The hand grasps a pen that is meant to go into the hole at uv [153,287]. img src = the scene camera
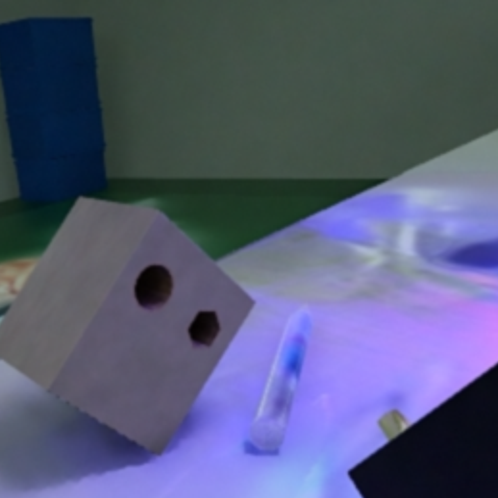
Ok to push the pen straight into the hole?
Not yet. Swing the pen's back end 28.9 degrees toward the top of the picture and 16.5 degrees nearer to the camera, pivoting on its leading end. Shift the pen 0.007 m toward the top of the picture and 0.002 m further from the camera. Then guide it straight in.
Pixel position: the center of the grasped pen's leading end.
(384, 413)
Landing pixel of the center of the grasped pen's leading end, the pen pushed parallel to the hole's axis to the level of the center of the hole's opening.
(136, 314)
